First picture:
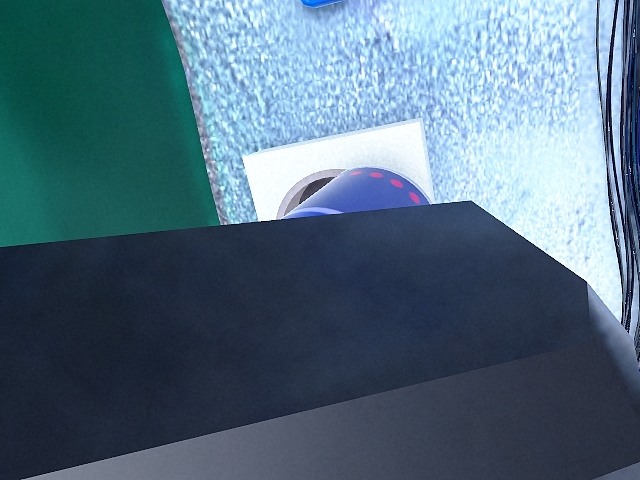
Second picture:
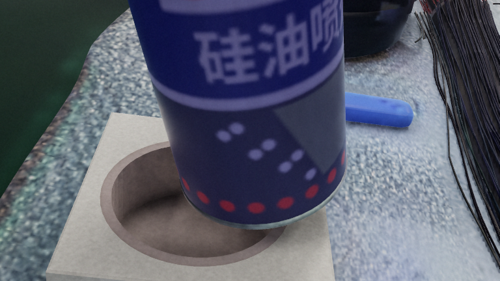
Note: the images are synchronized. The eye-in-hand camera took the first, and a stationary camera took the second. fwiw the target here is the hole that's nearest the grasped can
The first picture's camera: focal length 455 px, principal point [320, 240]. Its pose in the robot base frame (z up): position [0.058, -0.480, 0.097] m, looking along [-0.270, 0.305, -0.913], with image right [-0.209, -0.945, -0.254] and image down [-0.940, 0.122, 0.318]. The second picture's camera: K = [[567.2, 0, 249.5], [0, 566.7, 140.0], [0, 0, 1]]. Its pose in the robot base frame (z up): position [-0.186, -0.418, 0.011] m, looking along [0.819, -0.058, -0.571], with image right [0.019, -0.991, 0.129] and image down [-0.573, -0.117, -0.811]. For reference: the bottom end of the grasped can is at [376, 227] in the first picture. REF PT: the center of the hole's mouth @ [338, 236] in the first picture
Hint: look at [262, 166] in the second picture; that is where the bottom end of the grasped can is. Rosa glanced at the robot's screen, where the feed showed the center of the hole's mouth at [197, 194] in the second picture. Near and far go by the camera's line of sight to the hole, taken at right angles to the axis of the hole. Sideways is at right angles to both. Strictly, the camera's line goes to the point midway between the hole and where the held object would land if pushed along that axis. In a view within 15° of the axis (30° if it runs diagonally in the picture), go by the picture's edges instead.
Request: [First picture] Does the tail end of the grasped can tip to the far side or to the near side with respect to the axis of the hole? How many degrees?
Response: Far side, 14 deg
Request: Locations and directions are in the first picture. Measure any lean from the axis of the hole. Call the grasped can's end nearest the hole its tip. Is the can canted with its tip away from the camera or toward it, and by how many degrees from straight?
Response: Tip toward the camera, 14°
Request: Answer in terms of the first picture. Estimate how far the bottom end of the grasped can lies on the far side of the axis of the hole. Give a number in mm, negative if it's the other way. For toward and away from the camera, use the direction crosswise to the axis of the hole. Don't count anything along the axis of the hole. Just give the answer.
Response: -20.5
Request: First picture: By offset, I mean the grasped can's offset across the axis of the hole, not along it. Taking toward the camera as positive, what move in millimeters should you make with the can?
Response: -20.5 mm
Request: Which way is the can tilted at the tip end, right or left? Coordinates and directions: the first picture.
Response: Right
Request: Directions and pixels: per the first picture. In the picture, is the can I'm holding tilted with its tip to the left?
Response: No
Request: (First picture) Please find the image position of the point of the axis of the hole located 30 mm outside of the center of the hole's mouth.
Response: [326, 254]
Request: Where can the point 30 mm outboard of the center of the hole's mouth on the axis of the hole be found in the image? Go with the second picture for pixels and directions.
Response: [203, 133]
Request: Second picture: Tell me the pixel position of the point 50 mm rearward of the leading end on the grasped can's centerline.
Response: [246, 61]
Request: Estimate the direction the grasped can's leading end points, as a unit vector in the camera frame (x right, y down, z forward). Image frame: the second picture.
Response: [0.13, 0.75, 0.65]
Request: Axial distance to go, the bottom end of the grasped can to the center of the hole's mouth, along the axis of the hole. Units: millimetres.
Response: 13.6 mm
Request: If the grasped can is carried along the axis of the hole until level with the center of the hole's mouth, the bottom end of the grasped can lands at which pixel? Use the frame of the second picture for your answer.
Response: [258, 191]
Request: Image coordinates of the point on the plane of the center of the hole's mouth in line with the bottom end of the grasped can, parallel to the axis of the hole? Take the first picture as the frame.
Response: [380, 220]
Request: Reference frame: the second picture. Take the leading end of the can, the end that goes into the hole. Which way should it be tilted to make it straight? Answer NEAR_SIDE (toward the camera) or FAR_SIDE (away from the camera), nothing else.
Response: NEAR_SIDE
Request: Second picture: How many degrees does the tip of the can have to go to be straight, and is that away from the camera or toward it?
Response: 7°, toward the camera
